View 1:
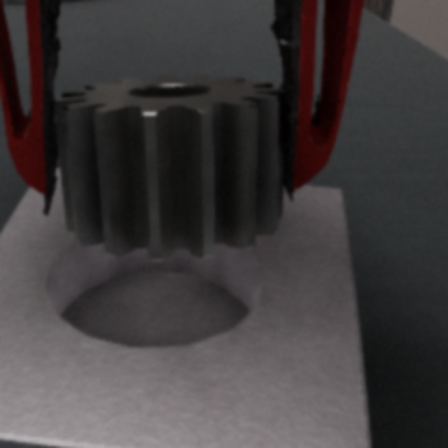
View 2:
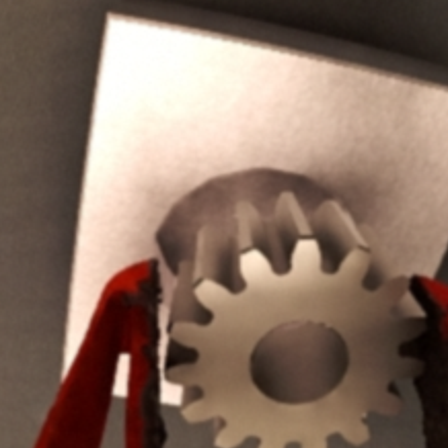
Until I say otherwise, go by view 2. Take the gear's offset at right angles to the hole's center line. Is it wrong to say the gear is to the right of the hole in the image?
No
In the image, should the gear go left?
Yes
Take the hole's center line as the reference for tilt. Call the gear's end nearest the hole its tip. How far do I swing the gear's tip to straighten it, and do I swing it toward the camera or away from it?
11°, toward the camera
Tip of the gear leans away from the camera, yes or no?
Yes
